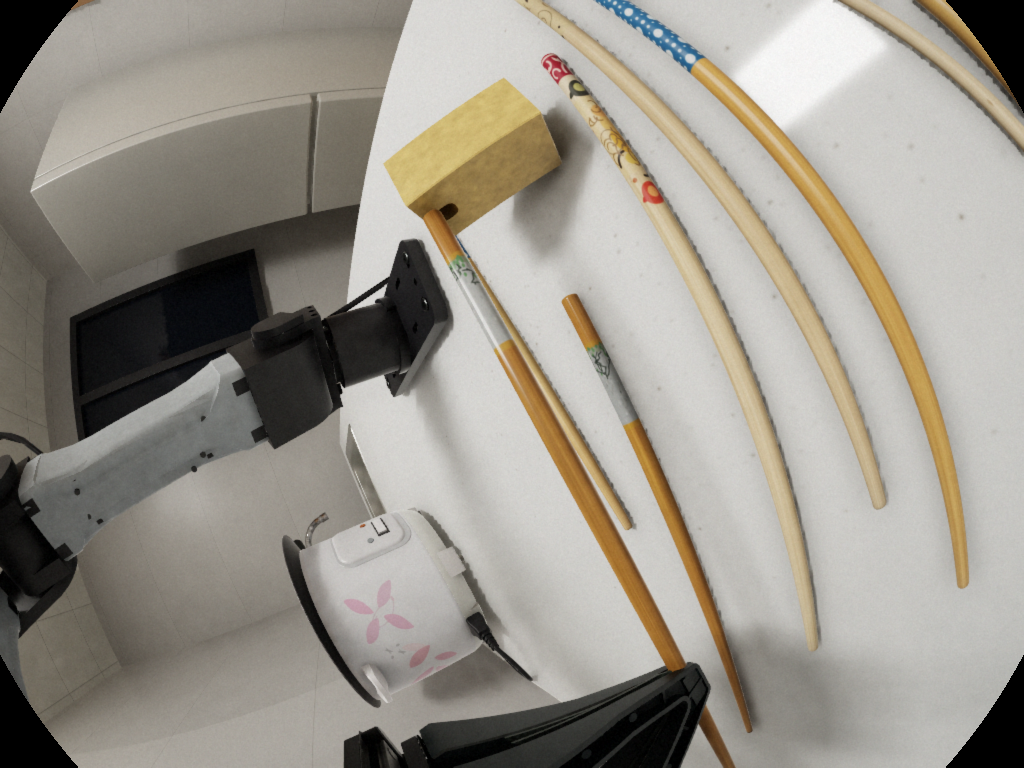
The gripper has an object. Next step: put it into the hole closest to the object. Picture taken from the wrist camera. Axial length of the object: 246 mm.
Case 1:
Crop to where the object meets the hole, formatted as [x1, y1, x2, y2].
[360, 180, 470, 290]
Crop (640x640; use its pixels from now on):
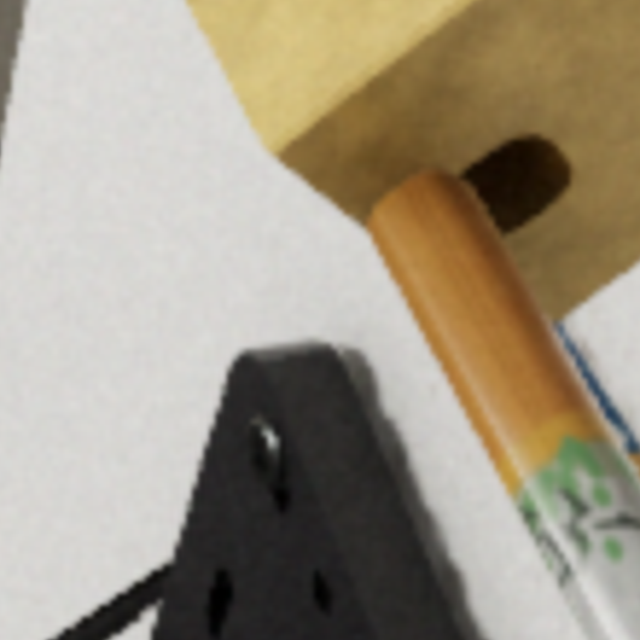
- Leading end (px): [418, 207]
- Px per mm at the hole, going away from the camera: 9.8
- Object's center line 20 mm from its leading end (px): [549, 441]
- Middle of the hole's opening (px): [508, 188]
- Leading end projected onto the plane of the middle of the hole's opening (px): [405, 183]
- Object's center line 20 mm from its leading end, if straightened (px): [550, 438]
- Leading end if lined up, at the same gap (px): [522, 211]
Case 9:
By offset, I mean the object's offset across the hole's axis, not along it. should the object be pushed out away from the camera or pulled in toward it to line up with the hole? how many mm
pushed out away from the camera, 5.5 mm
